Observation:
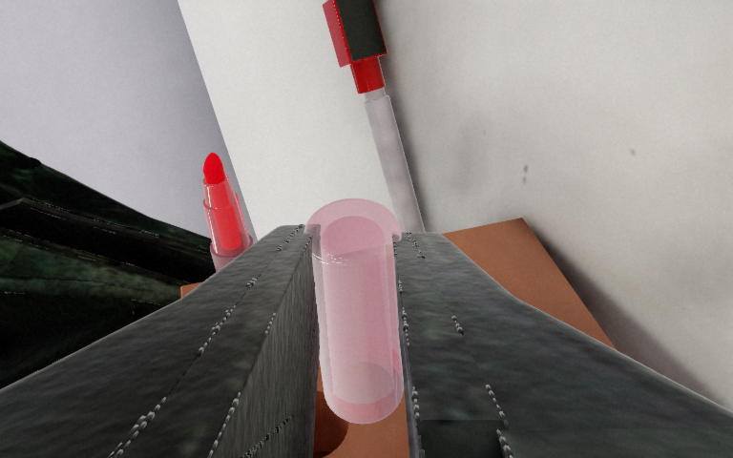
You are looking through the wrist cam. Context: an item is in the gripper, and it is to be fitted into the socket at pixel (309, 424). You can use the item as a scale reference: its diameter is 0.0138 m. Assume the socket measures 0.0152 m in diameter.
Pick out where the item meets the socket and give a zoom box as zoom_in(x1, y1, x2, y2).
zoom_in(130, 48, 540, 458)
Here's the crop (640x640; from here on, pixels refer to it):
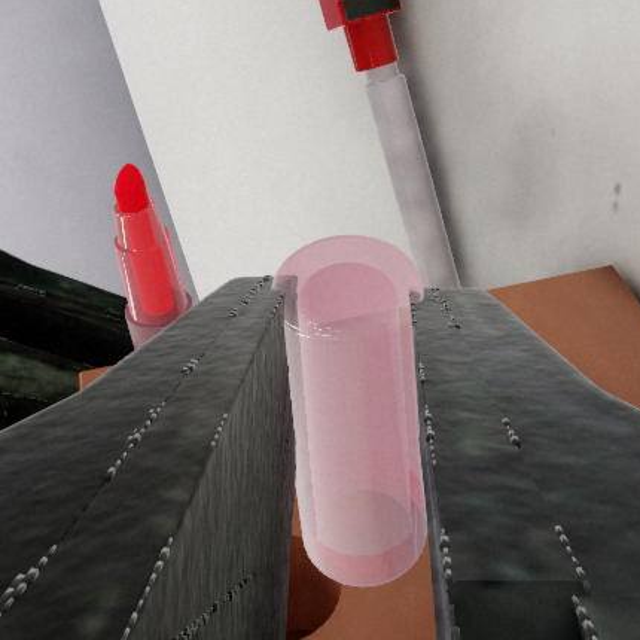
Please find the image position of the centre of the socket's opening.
(280, 587)
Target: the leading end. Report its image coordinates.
(364, 530)
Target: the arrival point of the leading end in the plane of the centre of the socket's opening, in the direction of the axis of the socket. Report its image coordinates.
(370, 609)
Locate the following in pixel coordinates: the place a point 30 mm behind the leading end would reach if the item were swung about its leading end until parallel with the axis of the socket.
(351, 335)
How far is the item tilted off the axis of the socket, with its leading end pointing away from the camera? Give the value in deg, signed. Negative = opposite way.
4
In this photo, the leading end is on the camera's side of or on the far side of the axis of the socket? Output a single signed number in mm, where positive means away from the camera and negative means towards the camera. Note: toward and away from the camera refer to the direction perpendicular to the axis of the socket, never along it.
-4.9
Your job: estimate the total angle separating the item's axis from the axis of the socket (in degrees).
4 degrees
